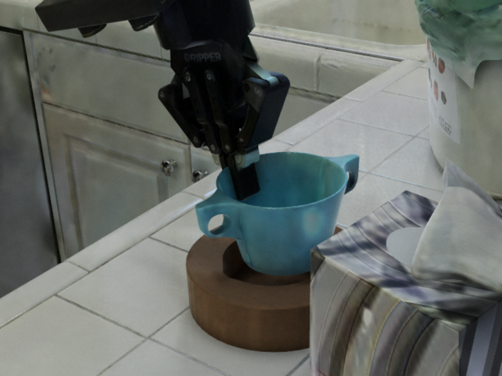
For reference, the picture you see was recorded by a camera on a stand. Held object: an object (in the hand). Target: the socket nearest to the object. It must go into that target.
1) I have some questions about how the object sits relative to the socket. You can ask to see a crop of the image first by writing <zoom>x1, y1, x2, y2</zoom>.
<zoom>160, 40, 420, 300</zoom>
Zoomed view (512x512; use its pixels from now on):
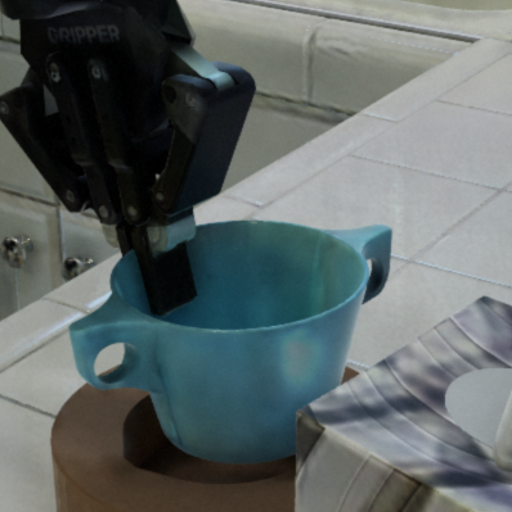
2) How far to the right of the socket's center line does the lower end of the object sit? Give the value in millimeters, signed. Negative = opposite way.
7.9
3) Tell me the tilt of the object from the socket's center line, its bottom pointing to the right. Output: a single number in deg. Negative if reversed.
1
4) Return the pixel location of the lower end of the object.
(245, 421)
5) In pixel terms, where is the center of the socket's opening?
(226, 426)
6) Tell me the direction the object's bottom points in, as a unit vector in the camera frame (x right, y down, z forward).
[0.05, 0.89, 0.44]
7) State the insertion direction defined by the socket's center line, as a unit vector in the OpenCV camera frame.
[0.04, 0.89, 0.45]
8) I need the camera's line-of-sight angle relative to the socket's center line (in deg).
58°
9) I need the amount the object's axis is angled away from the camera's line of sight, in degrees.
59°
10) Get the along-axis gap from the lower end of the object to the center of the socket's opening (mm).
3.0 mm
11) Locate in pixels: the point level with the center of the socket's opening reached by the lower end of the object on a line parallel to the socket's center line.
(246, 427)
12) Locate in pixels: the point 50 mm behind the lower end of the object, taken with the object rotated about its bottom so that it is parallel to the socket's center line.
(243, 309)
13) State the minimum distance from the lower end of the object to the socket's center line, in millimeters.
8.0 mm
